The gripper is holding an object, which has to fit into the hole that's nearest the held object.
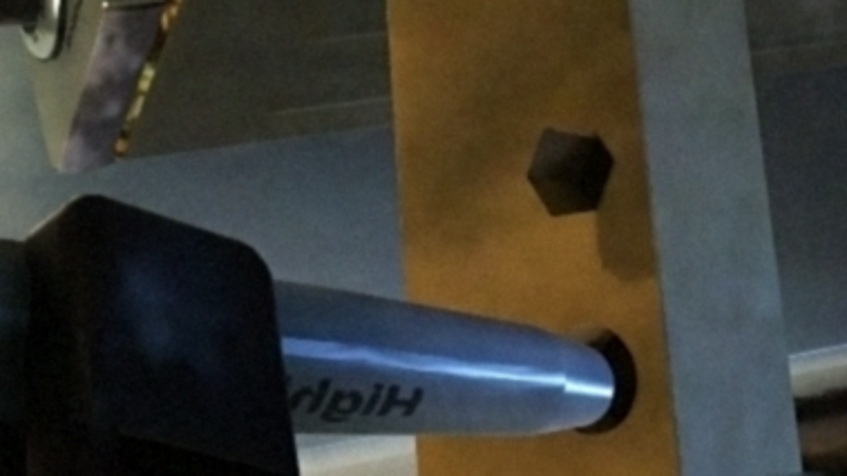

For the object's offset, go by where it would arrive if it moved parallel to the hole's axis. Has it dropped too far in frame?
Yes

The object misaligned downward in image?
Yes

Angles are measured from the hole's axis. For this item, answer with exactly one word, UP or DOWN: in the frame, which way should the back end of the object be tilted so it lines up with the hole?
DOWN

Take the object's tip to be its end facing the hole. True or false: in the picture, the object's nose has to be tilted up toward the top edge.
True

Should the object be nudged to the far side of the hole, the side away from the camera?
Yes
